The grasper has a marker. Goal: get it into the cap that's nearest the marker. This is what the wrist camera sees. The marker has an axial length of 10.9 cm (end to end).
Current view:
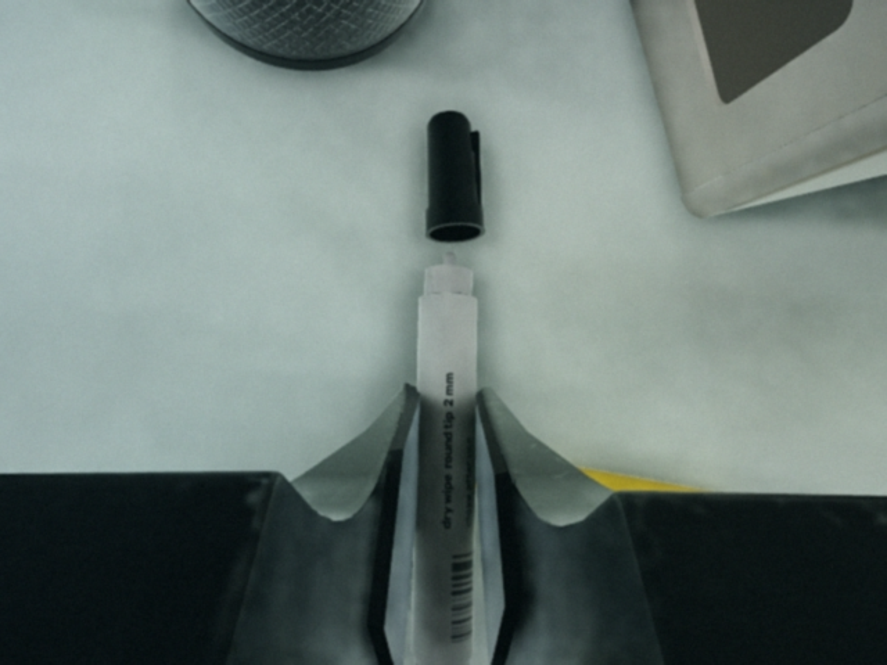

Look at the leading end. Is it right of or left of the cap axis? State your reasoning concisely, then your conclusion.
Leading end at (449, 252), cap at (455, 233)
Gap along the axis ≈ 5.2 mm
Pushed straight in, it lands at (448, 234)
Its miss has a component of 6.5 px left
Scale that way ≈ 3.66 px/mm
Offset = 6.5 / 3.66 = 1.8 mm
Final answer: left
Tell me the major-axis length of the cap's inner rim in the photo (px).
51 px
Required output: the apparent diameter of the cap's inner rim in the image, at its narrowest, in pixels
17 px
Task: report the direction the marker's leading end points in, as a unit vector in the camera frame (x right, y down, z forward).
[0.02, -0.99, 0.16]
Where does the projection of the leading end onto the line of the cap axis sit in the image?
(456, 252)
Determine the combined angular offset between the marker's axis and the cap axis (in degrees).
4°
